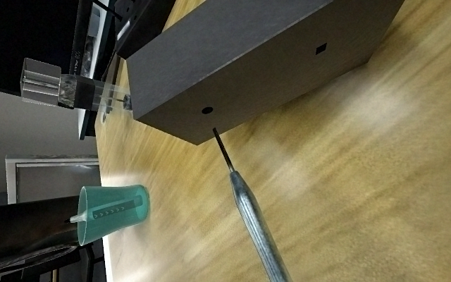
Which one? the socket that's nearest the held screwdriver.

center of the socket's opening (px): [207, 110]
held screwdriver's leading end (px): [213, 128]
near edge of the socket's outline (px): [206, 107]
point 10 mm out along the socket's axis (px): [212, 127]
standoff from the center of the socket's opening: 11.2 mm
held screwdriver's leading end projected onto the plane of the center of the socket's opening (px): [207, 109]

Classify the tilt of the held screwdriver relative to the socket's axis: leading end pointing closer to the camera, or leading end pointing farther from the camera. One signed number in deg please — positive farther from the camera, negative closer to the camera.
12

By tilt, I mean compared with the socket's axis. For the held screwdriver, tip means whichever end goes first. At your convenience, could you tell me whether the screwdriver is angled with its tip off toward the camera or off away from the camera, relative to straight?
Away

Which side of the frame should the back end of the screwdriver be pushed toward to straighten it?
Left
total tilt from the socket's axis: 13°
